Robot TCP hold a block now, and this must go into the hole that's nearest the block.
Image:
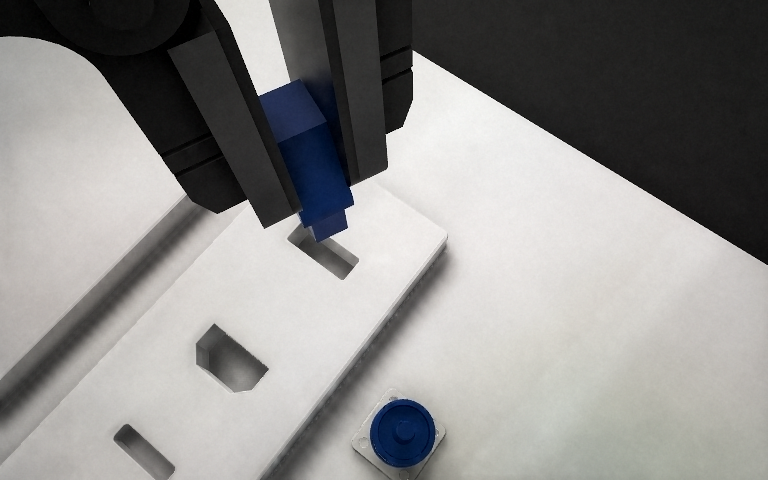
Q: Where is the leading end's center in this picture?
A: x=312, y=198

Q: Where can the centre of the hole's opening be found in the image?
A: x=323, y=249

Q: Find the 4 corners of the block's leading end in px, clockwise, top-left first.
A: x=278, y=171, x=308, y=157, x=348, y=227, x=317, y=243

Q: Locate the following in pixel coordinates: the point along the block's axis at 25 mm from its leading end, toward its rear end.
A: x=287, y=115

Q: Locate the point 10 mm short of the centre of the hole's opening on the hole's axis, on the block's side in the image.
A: x=319, y=235

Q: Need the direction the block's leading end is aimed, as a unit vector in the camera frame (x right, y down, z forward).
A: [0.03, 0.43, 0.90]

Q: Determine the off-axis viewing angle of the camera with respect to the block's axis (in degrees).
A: 31.4°

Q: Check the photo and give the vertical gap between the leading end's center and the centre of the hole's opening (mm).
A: 42.2 mm

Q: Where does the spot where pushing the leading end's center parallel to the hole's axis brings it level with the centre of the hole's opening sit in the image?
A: x=329, y=269

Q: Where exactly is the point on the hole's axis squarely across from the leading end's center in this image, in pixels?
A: x=304, y=172

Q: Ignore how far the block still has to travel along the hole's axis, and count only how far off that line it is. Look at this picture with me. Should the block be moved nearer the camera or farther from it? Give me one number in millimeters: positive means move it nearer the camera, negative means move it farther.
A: -6.0 mm

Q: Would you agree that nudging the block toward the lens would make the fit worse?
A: Yes

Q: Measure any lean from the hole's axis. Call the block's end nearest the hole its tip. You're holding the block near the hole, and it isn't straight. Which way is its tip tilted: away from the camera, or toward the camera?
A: toward

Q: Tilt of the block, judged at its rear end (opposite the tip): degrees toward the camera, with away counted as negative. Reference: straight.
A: -4.4°

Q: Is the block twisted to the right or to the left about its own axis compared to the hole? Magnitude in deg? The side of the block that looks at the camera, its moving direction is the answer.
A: left, 24.7°

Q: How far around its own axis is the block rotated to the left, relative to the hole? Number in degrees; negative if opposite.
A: 24.7

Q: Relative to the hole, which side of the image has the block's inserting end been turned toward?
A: Right

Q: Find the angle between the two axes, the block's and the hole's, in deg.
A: 4.6°

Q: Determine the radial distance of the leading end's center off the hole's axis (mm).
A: 6.1 mm
